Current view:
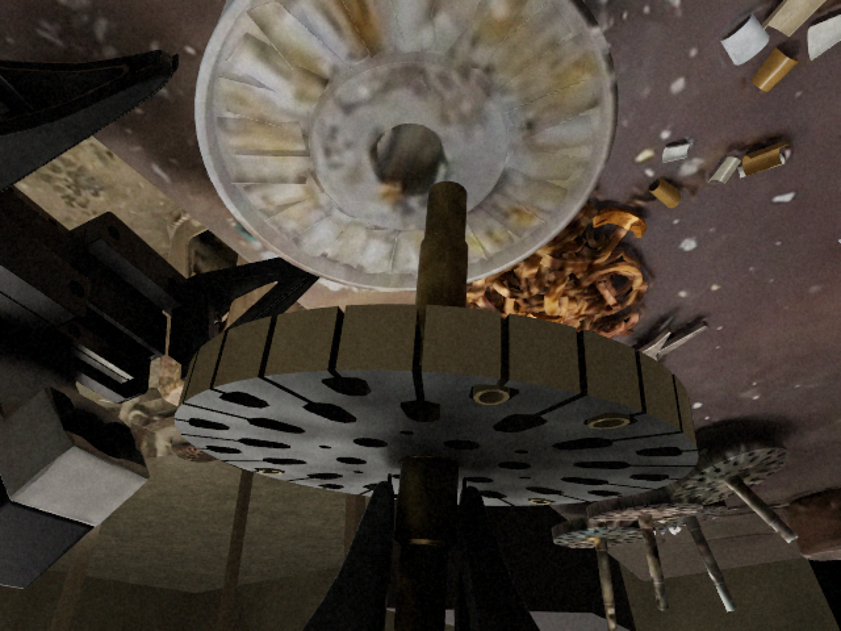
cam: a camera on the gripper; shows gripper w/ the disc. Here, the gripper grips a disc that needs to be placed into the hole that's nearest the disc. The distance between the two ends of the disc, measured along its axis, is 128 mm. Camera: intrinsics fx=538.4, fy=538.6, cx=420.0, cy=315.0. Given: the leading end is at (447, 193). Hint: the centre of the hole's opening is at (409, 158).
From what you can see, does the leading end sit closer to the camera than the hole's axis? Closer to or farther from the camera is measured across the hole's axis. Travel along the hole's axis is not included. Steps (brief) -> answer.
Leading end at (447, 193), hole at (409, 158)
Gap along the axis ≈ 6.0 mm
Pushed straight in, it lands at (446, 182)
Its miss has a component of 27.6 px farther from the camera
Scale that way ≈ 2.44 px/mm
Offset = 27.6 / 2.44 = 11.3 mm
Answer: no
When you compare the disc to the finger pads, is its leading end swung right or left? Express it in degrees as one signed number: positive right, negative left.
2
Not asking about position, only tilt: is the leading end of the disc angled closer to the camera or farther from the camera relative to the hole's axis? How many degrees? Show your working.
Leading end at (447, 193)
50 mm back along its center line: (439, 325)
If it were straight, that would be at (461, 310)
The difference has a component of 16.4 px farther from the camera
At about 2.1 px/mm, that's 16.4 / 2.1 = 7.8 mm
Its tail end leans asin(7.8 / 50) = 9° that way, so its leading end points closer to the camera
Answer: 9 deg closer
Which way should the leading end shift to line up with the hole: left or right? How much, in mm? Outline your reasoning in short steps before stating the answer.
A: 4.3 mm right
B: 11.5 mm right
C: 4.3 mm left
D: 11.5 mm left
Leading end at (447, 193), hole at (409, 158)
Gap along the axis ≈ 6.0 mm
Pushed straight in, it lands at (446, 182)
Its miss has a component of 34.3 px right
Scale that way ≈ 2.98 px/mm
Offset = 34.3 / 2.98 = 11.5 mm
Answer: D
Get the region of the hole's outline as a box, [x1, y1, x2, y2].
[371, 124, 447, 189]
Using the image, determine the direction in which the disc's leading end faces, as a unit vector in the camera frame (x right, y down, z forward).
[0.07, -0.88, 0.47]
